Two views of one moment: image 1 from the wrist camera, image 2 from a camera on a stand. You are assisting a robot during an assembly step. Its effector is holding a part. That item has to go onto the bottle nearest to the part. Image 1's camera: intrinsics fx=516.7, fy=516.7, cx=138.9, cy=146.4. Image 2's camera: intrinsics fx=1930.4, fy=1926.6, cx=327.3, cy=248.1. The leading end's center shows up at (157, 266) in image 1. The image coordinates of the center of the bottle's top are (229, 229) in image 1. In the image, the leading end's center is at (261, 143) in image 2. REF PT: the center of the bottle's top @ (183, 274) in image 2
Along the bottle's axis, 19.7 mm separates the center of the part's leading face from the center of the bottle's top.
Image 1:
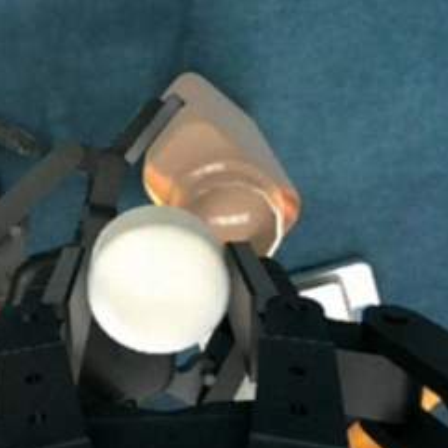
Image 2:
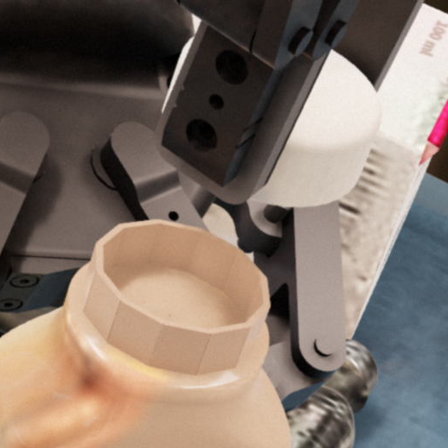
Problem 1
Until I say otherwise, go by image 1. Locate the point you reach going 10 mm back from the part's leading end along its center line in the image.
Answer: (158, 283)
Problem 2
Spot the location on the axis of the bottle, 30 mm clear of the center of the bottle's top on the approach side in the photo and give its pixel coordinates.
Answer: (240, 275)
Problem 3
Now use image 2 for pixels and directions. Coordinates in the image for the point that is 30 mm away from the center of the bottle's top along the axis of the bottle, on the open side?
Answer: (229, 147)
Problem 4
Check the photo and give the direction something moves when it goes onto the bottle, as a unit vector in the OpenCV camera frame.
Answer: [-0.32, 0.78, 0.53]
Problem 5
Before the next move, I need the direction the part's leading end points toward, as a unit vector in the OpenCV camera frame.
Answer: [-0.30, 0.76, 0.58]
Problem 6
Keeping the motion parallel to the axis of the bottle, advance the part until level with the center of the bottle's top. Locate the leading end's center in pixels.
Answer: (232, 221)
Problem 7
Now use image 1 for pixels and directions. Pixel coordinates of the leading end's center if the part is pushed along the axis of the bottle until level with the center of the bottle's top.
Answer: (159, 237)
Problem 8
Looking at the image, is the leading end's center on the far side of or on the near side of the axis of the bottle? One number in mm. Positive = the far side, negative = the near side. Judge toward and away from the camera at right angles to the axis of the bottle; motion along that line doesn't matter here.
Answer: 1.2
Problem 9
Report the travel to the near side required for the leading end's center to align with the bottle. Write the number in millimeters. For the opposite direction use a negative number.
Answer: 1.2
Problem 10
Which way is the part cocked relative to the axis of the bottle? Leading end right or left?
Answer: left
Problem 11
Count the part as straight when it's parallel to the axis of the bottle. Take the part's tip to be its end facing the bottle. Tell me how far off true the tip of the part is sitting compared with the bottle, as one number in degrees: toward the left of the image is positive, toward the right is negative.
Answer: 3.1°
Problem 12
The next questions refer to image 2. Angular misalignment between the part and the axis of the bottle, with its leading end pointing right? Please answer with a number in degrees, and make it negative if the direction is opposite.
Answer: 0.3
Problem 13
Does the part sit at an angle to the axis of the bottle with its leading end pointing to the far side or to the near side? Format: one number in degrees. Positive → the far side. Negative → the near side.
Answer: 3.2
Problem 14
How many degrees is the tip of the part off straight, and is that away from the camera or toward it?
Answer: 3.2°, away from the camera
